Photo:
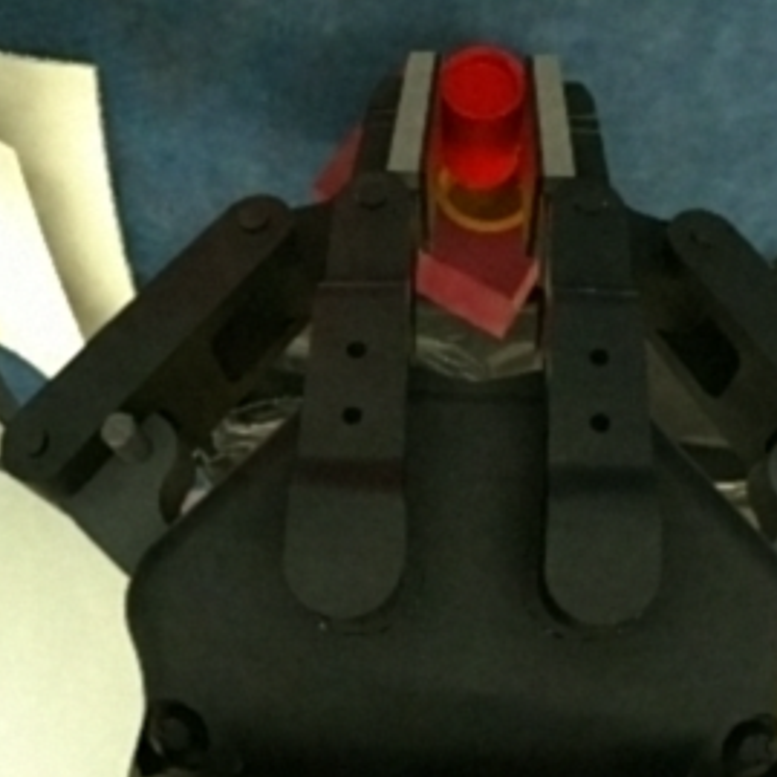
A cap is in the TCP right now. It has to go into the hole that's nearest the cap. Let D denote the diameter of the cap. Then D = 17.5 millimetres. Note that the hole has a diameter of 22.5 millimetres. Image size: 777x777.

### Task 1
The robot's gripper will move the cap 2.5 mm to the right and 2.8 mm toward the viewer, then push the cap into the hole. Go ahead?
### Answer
Yes. It's already straight, so go ahead.
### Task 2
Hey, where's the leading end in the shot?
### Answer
x=479, y=155
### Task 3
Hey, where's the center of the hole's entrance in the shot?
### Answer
x=488, y=179
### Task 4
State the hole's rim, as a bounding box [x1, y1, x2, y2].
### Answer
[442, 138, 534, 221]
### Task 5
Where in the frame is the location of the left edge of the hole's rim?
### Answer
x=442, y=175
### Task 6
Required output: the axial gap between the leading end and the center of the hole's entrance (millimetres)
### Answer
6.6 mm
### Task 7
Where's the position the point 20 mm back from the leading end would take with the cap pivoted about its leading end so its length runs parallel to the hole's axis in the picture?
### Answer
x=482, y=111
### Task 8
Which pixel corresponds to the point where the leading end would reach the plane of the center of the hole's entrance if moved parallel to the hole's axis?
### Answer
x=479, y=168
